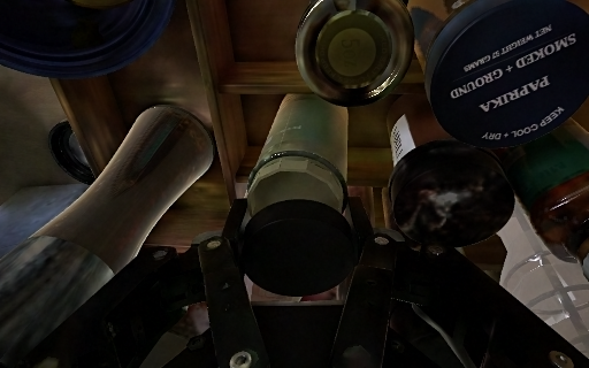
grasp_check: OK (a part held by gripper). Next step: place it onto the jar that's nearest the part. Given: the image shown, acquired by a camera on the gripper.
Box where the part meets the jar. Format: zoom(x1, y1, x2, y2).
zoom(220, 130, 400, 310)
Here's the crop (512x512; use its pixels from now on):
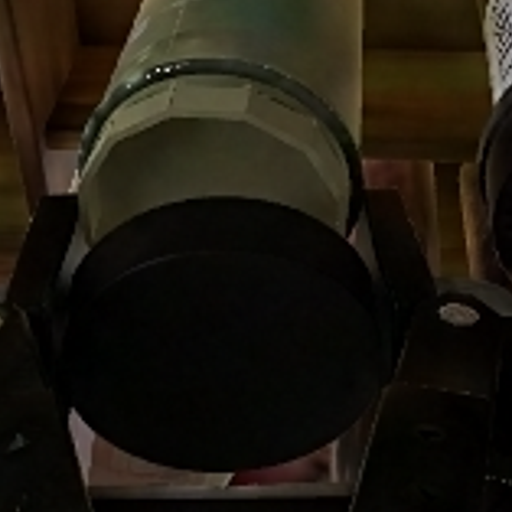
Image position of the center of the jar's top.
(210, 222)
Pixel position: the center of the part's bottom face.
(221, 316)
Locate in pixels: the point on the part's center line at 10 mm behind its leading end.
(222, 363)
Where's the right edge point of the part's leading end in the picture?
(373, 331)
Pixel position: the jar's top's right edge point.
(346, 248)
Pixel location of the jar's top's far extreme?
(193, 319)
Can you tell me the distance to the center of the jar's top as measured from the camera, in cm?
16.4 cm
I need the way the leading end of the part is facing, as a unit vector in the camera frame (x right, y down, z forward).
[-0.01, -0.59, 0.81]
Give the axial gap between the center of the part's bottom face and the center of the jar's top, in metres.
0.0078 m
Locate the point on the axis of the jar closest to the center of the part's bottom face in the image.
(204, 254)
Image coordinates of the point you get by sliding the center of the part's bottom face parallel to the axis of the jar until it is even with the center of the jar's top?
(226, 284)
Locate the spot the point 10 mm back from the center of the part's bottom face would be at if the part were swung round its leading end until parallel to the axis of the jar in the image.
(213, 362)
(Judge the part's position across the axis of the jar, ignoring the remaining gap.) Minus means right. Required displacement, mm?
4.4 mm
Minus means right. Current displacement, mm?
-4.4 mm
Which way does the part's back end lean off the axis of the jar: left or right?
right
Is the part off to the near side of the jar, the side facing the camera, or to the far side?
far
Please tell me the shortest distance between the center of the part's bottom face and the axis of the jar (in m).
0.0133 m
